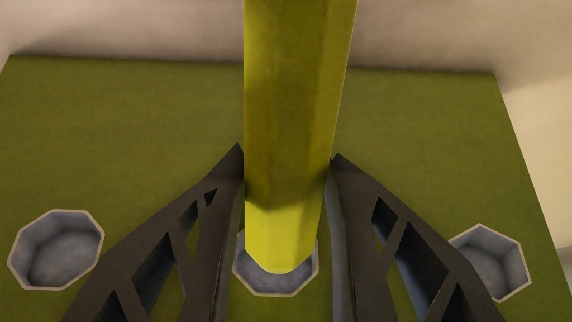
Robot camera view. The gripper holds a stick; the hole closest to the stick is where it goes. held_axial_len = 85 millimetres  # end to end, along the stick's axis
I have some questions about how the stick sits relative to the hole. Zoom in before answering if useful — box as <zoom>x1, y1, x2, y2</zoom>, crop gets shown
<zoom>140, 42, 420, 322</zoom>
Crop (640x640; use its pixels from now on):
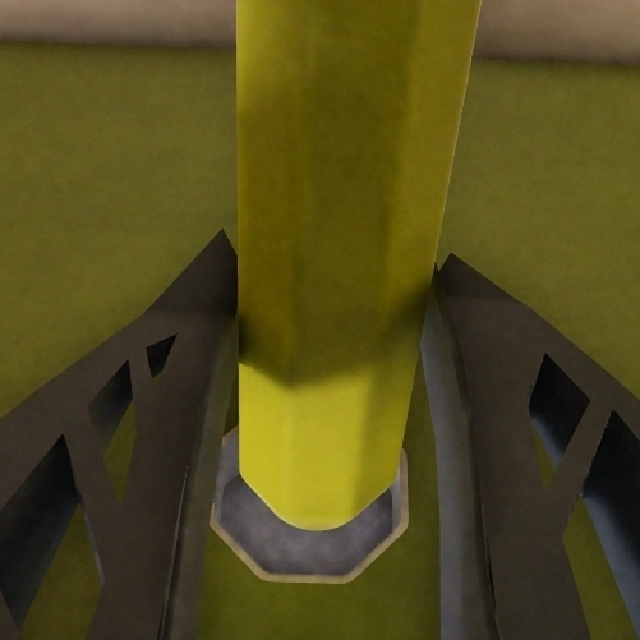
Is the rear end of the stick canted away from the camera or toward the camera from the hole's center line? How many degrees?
away, 8°
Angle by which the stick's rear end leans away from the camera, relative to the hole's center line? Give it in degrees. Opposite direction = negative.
8
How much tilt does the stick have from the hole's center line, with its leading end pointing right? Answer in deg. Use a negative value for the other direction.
-1
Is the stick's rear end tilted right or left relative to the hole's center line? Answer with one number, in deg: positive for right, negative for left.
1
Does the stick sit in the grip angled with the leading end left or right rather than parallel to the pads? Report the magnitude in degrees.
0°
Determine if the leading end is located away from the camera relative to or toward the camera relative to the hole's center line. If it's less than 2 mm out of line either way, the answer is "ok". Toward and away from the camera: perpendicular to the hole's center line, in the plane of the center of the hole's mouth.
ok
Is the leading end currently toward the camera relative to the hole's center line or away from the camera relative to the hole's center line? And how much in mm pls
toward, 0.2 mm
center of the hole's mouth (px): [308, 485]
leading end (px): [315, 484]
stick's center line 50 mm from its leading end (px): [344, 153]
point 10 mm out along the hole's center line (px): [310, 446]
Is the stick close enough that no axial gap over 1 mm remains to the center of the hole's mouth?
yes
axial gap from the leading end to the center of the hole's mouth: 0.8 mm
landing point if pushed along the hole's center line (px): [315, 487]
